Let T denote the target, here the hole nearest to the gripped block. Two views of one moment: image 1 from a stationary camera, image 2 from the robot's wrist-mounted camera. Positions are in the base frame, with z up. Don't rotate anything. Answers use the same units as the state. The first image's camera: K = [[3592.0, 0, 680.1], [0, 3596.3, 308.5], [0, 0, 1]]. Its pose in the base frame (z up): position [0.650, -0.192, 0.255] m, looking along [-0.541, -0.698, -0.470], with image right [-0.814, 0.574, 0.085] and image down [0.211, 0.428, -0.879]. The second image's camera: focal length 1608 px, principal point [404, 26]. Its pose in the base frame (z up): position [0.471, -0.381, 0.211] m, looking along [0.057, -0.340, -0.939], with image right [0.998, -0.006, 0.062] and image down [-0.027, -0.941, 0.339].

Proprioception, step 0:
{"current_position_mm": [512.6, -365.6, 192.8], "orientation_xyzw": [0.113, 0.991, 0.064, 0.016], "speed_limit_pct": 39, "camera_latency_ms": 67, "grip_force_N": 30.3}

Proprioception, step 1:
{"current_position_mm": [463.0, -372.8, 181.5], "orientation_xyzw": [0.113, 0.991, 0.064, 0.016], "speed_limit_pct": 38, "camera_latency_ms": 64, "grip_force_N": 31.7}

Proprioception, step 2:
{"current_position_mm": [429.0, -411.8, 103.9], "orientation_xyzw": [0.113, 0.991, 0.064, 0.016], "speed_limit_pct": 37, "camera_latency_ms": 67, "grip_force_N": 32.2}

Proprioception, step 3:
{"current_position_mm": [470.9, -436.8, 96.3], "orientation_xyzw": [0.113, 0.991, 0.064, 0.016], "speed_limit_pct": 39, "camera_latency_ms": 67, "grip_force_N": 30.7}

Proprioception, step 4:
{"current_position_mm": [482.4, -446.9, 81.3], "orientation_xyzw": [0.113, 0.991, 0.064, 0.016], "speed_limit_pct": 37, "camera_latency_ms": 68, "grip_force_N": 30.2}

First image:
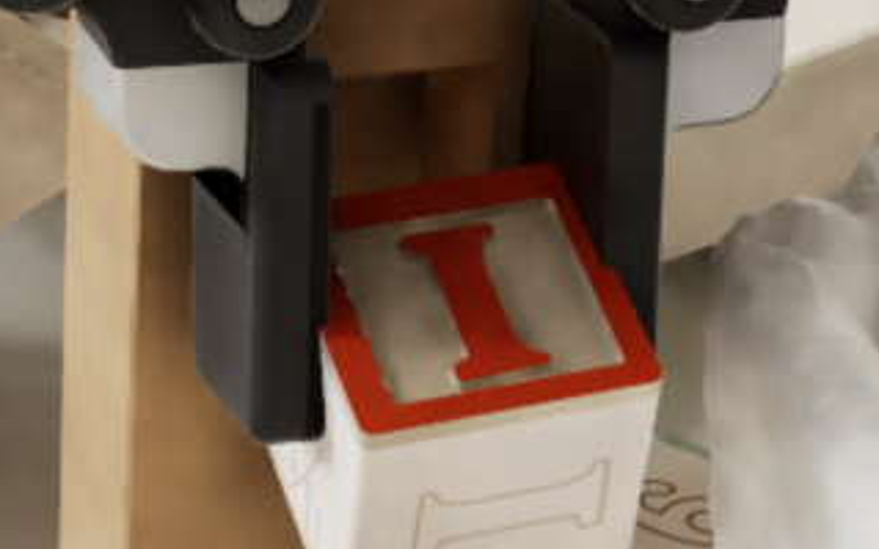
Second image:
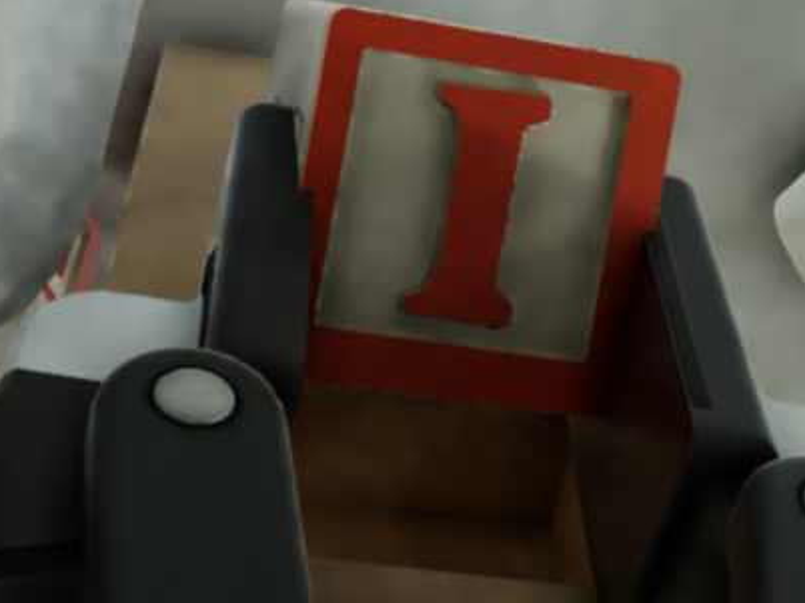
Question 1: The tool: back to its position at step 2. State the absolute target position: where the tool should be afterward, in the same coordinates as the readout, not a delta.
[429.0, -411.8, 103.9]

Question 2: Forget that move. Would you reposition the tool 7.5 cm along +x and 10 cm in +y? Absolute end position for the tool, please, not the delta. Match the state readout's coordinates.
[557.4, -346.9, 81.3]

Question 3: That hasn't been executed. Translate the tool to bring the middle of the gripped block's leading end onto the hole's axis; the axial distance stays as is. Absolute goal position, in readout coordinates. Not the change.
[486.5, -447.6, 86.7]
